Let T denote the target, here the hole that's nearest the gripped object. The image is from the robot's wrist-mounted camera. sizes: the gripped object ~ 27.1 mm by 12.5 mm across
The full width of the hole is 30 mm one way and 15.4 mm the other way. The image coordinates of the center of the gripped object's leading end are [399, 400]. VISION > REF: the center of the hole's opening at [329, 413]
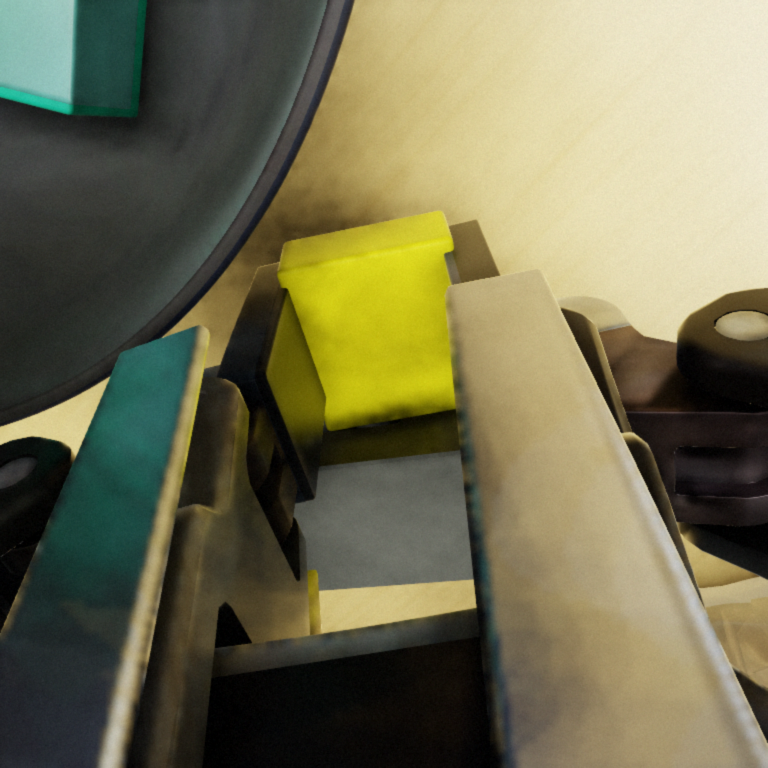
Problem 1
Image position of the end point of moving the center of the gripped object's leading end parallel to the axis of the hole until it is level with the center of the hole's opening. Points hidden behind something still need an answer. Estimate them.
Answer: [402, 409]
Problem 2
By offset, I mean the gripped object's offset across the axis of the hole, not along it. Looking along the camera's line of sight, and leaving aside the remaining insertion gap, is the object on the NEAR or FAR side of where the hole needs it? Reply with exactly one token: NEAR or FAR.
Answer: NEAR
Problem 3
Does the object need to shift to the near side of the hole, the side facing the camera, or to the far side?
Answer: far
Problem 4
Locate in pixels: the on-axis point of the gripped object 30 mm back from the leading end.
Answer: [365, 250]
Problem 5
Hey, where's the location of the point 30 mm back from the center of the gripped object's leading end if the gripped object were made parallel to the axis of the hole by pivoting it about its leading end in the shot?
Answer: [363, 240]
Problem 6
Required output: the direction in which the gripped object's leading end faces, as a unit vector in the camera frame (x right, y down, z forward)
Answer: [0.19, 0.80, 0.56]
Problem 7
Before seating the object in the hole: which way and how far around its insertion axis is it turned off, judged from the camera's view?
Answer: counterclockwise 7°
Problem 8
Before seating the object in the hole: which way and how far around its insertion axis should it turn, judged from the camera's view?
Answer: clockwise 7°
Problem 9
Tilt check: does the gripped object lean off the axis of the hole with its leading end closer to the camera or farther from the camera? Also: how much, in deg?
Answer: Farther, 11 deg
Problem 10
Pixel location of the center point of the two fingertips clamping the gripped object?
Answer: [379, 296]
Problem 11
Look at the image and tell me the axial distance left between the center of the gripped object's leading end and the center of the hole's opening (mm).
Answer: 2.0 mm
